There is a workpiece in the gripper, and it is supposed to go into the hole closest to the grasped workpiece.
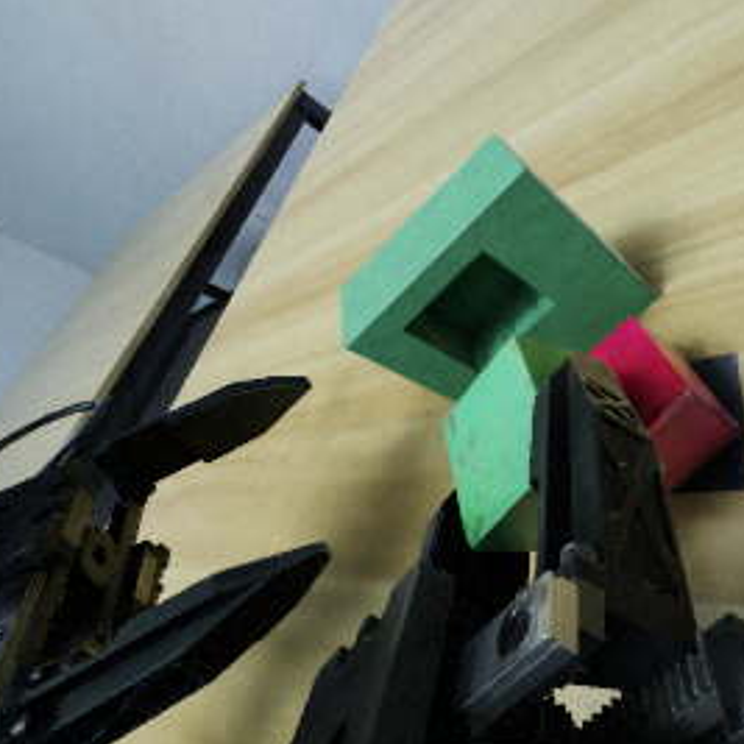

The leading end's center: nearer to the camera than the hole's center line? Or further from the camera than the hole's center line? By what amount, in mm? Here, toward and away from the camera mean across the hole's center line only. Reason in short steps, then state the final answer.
Leading end at (526, 390), hole at (481, 316)
Gap along the axis ≈ 48.0 mm
Pushed straight in, it lands at (487, 301)
Its miss has a component of 10.8 px nearer to the camera
Scale that way ≈ 1.94 px/mm
Offset = 10.8 / 1.94 = 5.6 mm
So: nearer, 5.6 mm
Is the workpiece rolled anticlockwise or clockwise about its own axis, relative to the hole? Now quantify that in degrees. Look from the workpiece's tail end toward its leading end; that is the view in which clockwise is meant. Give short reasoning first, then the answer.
Across its leading end, its midline runs from (491, 430) to (563, 347)
Matched to the hole, that would run from (481, 427) to (572, 352)
So it's rolled about 13° anticlockwise
So: anticlockwise, 13 degrees
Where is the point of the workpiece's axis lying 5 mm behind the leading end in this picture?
(530, 403)
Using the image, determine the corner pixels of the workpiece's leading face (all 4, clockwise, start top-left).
(513, 332), (606, 361), (536, 437), (440, 421)
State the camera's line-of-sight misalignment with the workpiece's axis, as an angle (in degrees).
54 degrees
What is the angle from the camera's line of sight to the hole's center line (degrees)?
41 degrees
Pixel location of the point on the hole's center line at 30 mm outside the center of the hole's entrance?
(502, 368)
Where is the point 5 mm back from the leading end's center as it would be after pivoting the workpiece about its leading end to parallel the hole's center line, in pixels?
(531, 402)
